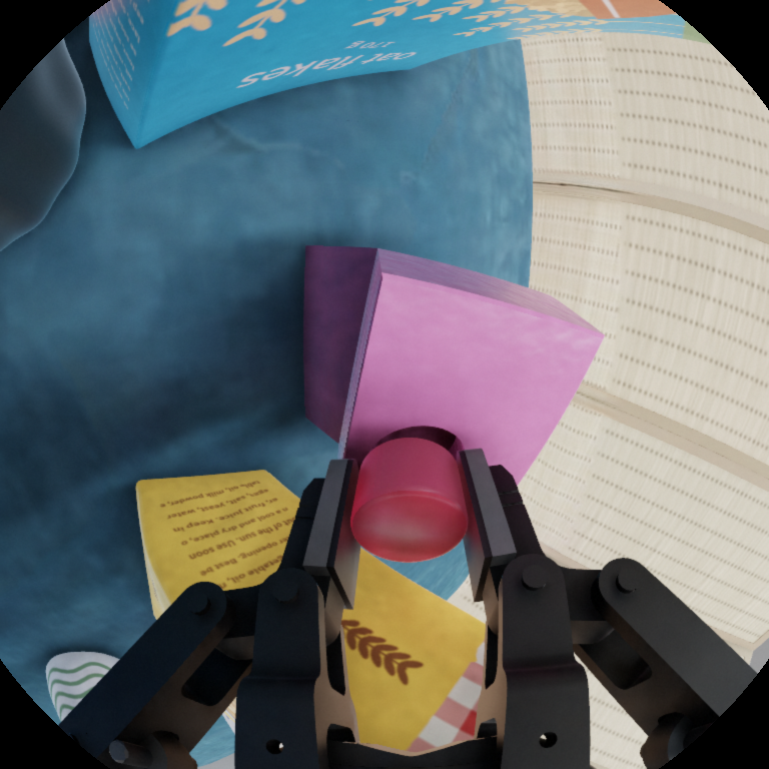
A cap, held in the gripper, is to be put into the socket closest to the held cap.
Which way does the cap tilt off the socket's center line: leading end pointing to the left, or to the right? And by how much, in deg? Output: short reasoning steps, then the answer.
Leading end at (409, 478)
20 mm back along its center line: (409, 530)
If it were straight, that would be at (416, 536)
The difference has a component of 6.2 px to the left
At about 3.99 px/mm, that's 6.2 / 3.99 = 1.6 mm
Its tail end leans asin(1.6 / 20) = 5° that way, so its leading end points to the right
Final answer: Right, 5 deg
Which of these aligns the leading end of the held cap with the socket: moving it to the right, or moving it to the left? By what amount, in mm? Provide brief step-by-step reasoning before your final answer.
Leading end at (409, 478), socket at (416, 464)
Gap along the axis ≈ 5.5 mm
Pushed straight in, it lands at (407, 465)
Its miss has a component of 9.3 px to the left
Scale that way ≈ 3.26 px/mm
Offset = 9.3 / 3.26 = 2.9 mm
Final answer: Right, 2.9 mm
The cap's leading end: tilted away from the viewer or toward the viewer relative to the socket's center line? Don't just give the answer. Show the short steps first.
If it were straight, the cap would be seen about 50° from end-on
It's seen about 41° from end-on
Its tail end leans 50 - 41 = 9° toward the viewer, so its leading end points away from the viewer
Final answer: Away
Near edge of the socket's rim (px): (411, 426)
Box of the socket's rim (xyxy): [366, 426, 465, 494]
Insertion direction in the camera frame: [-0.04, -0.54, 0.84]
